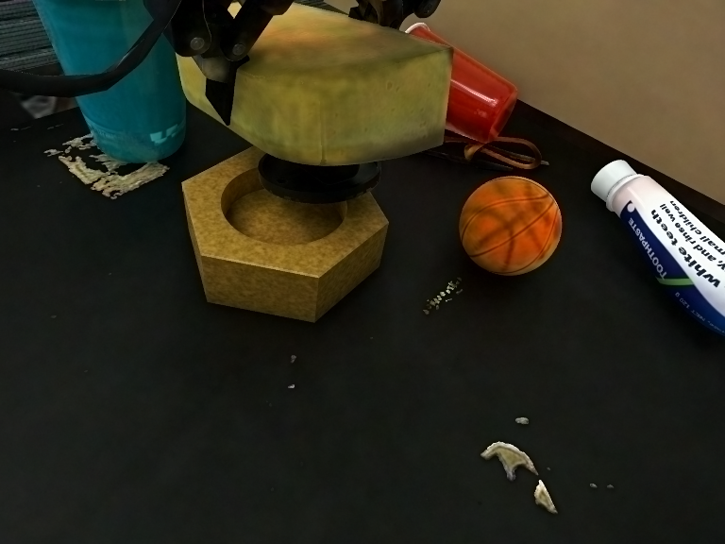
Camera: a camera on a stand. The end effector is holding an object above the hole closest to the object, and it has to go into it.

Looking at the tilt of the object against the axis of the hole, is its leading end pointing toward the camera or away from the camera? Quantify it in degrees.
Toward, 10.3°
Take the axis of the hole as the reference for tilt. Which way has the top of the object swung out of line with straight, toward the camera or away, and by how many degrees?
Away from the camera, 10.3°
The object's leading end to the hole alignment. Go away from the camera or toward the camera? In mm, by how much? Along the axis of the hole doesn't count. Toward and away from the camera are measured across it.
Toward, 10 mm
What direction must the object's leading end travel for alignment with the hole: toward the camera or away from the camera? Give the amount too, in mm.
Toward, 10 mm
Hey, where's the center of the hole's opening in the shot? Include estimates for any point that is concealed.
(285, 201)
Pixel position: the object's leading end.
(320, 174)
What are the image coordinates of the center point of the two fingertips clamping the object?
(286, 104)
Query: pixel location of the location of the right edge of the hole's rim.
(347, 206)
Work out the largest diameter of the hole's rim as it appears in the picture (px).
126 px
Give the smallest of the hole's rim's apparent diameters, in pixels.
80 px
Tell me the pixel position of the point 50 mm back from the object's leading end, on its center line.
(316, 85)
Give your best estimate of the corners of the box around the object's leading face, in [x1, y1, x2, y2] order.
[259, 149, 380, 204]
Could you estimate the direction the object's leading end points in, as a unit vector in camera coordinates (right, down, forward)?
[-0.01, 0.80, 0.60]
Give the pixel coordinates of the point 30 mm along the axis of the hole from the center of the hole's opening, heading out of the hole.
(286, 157)
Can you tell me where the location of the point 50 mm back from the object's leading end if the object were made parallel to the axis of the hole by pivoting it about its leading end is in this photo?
(327, 93)
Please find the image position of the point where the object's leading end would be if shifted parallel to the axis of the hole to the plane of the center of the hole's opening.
(318, 192)
